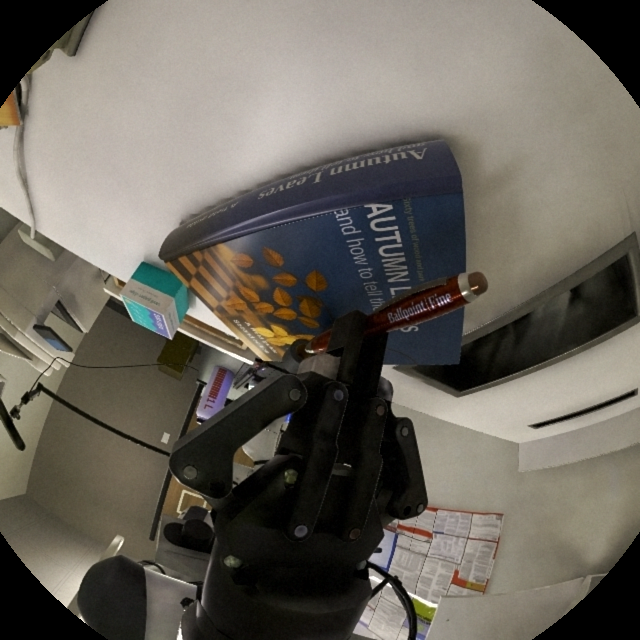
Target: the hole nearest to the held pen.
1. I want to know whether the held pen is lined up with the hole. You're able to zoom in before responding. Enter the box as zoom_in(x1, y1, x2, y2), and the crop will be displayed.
zoom_in(260, 290, 360, 390)
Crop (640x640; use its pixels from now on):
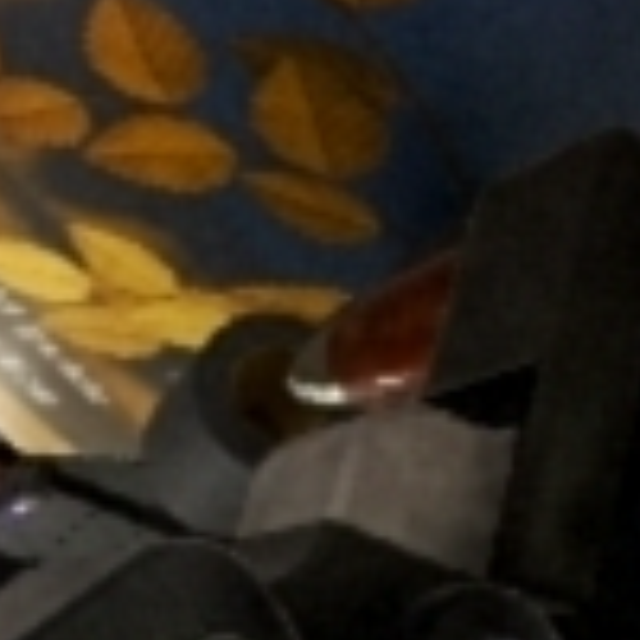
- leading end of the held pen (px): (302, 380)
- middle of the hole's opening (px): (281, 393)
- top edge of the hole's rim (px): (282, 347)
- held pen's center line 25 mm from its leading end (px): (411, 339)
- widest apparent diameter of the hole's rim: 100 px
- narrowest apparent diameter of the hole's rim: 86 px
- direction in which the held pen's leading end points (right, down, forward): [-0.48, 0.26, 0.84]
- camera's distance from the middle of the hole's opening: 20.2 cm
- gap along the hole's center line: 10.5 mm
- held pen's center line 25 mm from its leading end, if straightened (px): (386, 293)
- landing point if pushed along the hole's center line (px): (273, 411)
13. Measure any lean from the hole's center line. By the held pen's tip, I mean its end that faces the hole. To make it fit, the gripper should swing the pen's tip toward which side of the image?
Right
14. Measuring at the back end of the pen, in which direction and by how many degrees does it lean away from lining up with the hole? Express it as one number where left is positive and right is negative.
-6.8°
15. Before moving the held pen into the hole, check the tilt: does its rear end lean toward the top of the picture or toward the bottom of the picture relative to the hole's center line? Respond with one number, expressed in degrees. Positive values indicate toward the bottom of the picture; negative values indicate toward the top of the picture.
10.0
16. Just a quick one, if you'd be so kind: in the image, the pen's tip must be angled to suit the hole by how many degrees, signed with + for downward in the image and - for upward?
+10.0°
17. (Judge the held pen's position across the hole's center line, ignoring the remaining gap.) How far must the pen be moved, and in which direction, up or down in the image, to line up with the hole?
2.4 mm up
